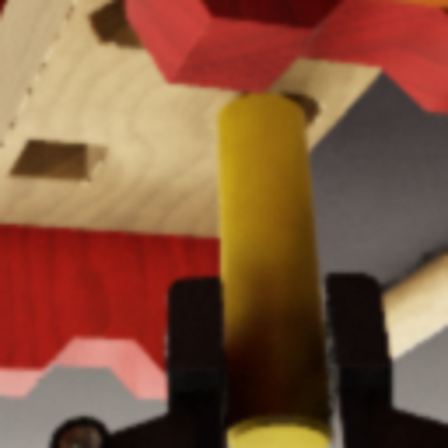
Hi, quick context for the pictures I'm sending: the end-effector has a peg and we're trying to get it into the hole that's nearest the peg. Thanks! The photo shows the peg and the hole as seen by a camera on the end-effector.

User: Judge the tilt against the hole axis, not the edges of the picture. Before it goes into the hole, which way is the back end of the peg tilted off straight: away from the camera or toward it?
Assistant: The back end is tilted 7° toward the camera.
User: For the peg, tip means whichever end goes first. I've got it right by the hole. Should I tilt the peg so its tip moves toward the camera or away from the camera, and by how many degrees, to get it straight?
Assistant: Tip toward the camera, 7°
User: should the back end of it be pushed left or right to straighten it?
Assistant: right
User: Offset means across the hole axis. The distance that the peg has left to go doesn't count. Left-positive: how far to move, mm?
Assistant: -2.9 mm
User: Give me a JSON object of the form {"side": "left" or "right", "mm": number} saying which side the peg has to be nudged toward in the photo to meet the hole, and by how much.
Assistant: {"side": "right", "mm": 2.9}
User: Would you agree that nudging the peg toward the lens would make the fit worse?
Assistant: Yes
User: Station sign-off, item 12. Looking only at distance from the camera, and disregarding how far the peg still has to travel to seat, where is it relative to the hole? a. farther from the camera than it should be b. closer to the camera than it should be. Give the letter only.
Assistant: b
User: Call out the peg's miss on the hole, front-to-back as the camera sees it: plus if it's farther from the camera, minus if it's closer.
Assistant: -4.2 mm
